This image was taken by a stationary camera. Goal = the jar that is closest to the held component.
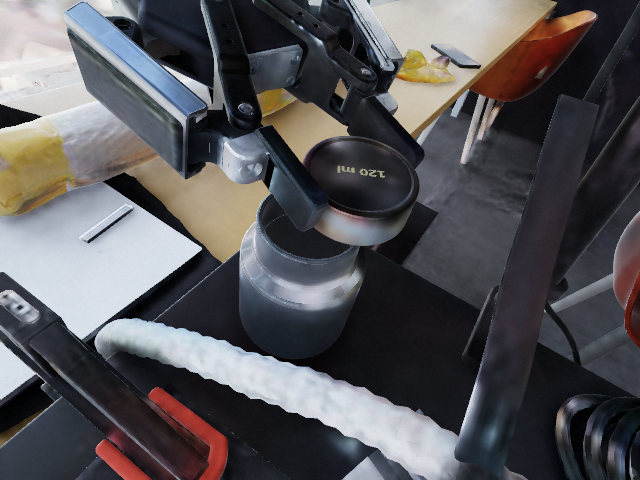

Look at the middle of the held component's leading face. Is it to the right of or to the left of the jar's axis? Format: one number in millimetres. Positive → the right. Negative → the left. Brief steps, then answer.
Lower end at [353, 201], jar at [311, 217]
Gap along the axis ≈ 2.9 mm
Pushed straight on, it lands at [351, 206]
Its miss has a component of 36.3 px to the right
Scale that way ≈ 2.35 px/mm
Offset = 36.3 / 2.35 = 15.4 mm
Final answer: 15.4
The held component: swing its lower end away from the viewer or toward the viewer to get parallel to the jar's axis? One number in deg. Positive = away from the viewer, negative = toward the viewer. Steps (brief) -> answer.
If it were straight, the held component would be seen about 52° from end-on
It's seen about 48° from end-on
Its top leans 52 - 48 = 4° toward the viewer, so its lower end points away from the viewer
Final answer: -4
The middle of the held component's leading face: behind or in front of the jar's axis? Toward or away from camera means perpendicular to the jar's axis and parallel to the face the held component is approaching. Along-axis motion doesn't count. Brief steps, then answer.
Lower end at [353, 201], jar at [311, 217]
Gap along the axis ≈ 2.9 mm
Pushed straight on, it lands at [351, 206]
Its miss has a component of 20.6 px away from the viewer
Scale that way ≈ 1.53 px/mm
Offset = 20.6 / 1.53 = 13.5 mm
Final answer: Behind
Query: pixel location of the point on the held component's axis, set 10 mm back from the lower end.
[357, 184]
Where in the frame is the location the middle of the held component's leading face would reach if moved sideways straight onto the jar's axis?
[312, 212]
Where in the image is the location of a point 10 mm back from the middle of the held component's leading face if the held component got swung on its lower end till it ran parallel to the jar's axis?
[358, 183]
